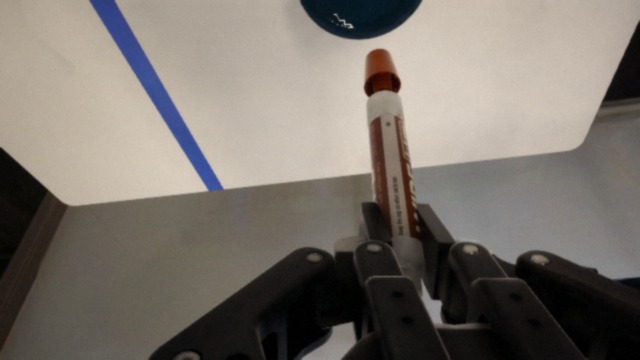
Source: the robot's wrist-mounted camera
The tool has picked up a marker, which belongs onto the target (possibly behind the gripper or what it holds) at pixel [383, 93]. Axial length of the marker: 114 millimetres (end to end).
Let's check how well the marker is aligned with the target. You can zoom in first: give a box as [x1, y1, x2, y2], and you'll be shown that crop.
[320, 70, 420, 170]
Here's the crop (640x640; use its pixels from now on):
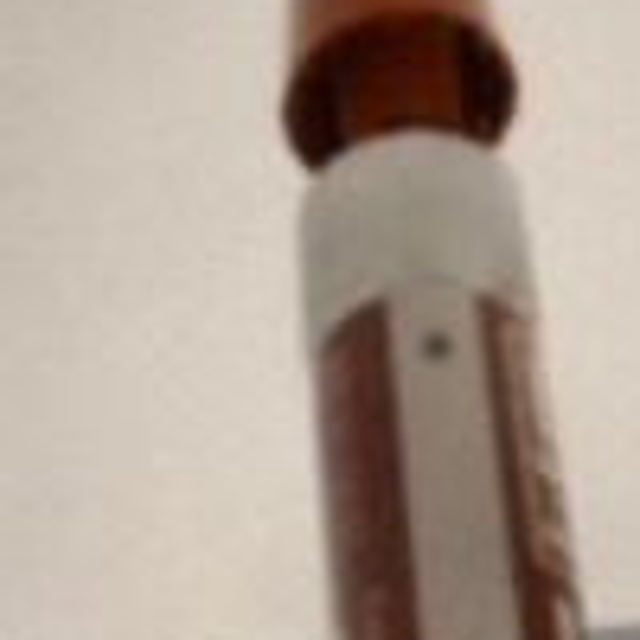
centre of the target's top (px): [406, 152]
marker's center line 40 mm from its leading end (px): [452, 608]
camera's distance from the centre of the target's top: 21.0 cm
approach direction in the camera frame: [0.00, -0.77, 0.64]
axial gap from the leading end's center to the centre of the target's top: 2.7 mm
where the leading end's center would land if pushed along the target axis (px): [405, 195]
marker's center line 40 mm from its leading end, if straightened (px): [463, 596]
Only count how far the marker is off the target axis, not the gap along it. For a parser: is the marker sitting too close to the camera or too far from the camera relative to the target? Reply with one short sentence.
It is too far from the camera.
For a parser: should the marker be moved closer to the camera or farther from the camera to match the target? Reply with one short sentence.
It should be moved closer to the camera.
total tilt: 2 deg
